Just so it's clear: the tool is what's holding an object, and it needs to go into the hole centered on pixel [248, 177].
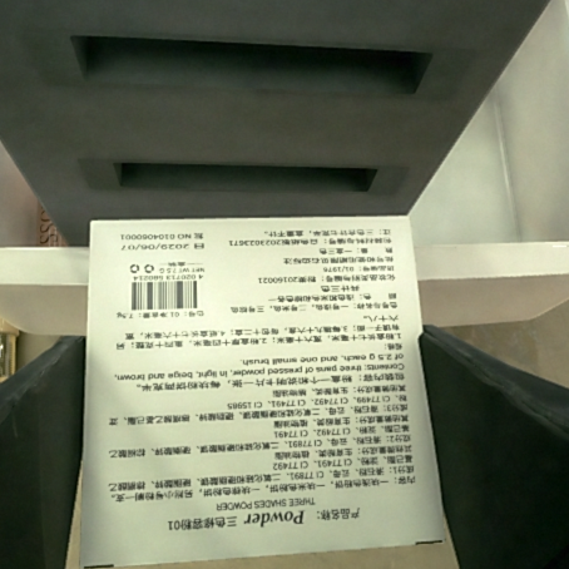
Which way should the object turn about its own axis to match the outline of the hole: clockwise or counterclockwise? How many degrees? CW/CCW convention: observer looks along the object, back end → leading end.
Clockwise, 2 degrees

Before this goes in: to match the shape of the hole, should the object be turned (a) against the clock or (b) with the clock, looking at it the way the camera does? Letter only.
b

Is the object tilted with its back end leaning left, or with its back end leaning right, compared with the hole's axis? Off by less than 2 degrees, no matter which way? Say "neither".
neither

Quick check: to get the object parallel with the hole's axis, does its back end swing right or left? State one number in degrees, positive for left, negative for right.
1

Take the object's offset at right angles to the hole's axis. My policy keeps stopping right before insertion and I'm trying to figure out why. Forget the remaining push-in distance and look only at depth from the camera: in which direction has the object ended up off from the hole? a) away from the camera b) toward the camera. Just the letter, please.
b

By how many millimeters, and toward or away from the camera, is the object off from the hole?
28.8 mm toward the camera.

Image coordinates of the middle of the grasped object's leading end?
(254, 229)

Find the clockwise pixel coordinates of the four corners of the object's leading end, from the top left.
(89, 219), (411, 214), (397, 237), (102, 243)

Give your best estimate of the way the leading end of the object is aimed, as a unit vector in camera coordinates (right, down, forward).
[-0.06, -0.96, 0.27]

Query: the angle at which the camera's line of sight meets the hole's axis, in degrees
63 degrees

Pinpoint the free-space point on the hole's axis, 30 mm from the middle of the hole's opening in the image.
(250, 270)

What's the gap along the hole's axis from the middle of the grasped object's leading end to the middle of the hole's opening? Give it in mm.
28.8 mm

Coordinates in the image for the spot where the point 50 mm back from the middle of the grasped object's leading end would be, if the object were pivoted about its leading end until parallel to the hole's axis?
(258, 429)

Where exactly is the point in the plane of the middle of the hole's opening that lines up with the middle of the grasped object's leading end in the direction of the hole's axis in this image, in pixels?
(252, 127)

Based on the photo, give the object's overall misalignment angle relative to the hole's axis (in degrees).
1 degree

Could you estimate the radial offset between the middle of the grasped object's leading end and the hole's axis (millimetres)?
28.8 mm
